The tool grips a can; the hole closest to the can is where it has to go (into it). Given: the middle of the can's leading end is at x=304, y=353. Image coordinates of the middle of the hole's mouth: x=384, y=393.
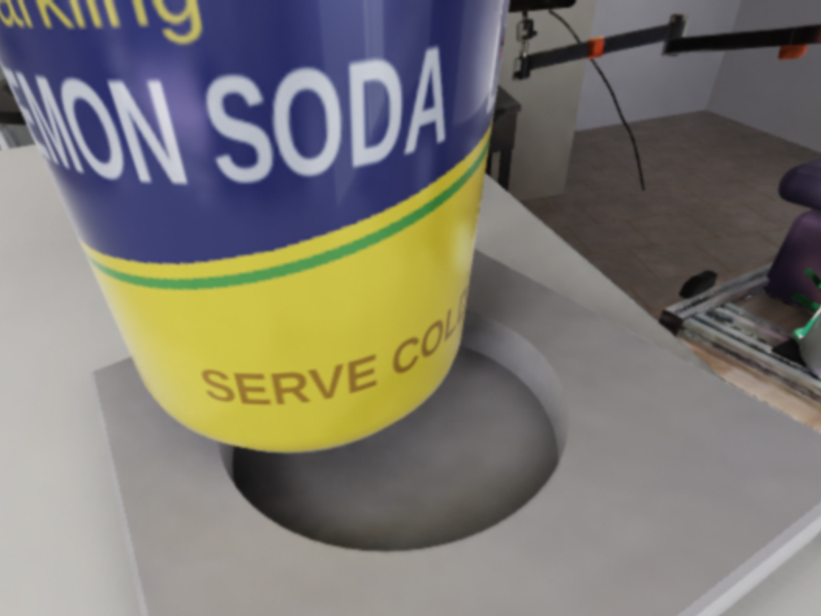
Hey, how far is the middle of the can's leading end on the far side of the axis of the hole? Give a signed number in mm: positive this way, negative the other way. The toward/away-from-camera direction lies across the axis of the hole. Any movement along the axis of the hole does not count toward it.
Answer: 10.3

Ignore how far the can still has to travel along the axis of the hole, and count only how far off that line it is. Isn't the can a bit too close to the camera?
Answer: No

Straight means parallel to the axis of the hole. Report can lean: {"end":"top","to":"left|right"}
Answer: {"end":"top","to":"right"}

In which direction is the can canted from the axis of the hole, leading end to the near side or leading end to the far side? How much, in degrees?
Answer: Far side, 1.9°

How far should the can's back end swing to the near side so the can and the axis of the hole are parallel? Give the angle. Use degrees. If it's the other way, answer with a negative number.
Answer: -1.9
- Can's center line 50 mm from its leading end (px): x=264, y=56
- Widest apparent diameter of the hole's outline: 352 px
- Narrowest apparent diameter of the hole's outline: 249 px
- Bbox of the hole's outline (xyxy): [217, 300, 569, 551]
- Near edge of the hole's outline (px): x=422, y=548
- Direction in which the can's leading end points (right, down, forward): [0.06, 0.74, 0.68]
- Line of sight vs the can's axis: 50.2°
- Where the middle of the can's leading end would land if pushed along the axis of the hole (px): x=307, y=370
